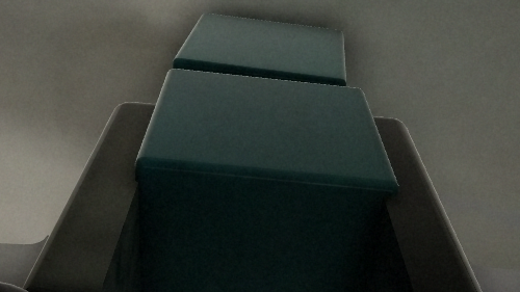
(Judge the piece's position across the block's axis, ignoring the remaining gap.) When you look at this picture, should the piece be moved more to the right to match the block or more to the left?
left
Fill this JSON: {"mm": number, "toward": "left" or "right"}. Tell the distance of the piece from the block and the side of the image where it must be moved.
{"mm": 1.2, "toward": "left"}
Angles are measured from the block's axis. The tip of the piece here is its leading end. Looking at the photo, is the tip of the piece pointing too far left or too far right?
It's pointing too far left.
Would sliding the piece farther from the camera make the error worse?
No
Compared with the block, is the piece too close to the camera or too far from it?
Too close
